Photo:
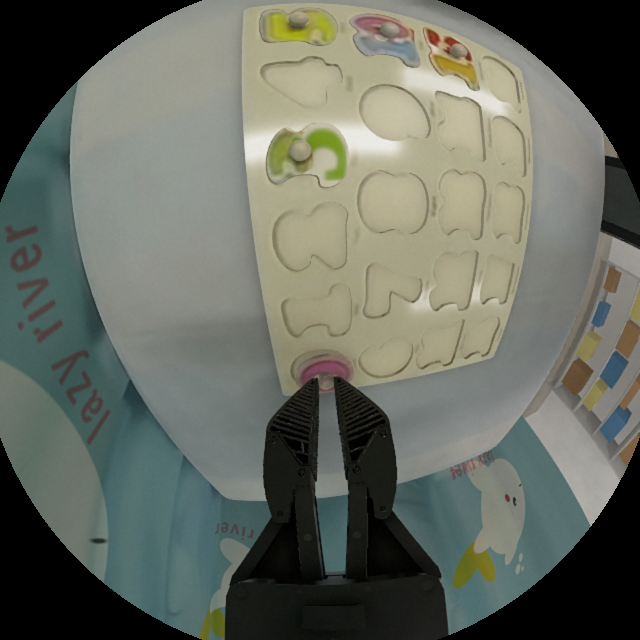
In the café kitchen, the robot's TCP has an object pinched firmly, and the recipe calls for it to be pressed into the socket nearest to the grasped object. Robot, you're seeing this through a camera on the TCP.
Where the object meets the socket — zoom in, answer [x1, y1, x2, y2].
[240, 300, 360, 420]
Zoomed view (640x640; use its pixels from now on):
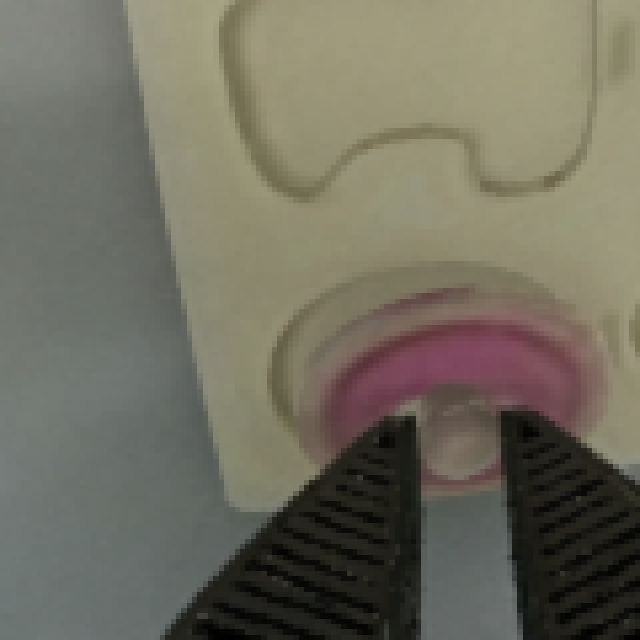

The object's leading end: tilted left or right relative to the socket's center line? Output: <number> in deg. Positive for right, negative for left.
-1

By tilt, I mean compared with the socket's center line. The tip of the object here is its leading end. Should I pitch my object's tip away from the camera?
Yes.

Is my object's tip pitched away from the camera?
No.

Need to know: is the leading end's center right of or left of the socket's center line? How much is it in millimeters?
Right, 3 mm

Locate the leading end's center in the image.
[454, 394]

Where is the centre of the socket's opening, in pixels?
[426, 373]

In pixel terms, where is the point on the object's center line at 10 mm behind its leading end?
[466, 447]

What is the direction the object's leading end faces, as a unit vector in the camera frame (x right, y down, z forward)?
[-0.15, -0.54, 0.83]

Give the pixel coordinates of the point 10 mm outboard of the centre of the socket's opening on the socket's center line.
[434, 421]

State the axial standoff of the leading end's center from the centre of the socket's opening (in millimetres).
5 mm

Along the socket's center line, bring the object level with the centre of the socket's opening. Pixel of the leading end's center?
[449, 369]
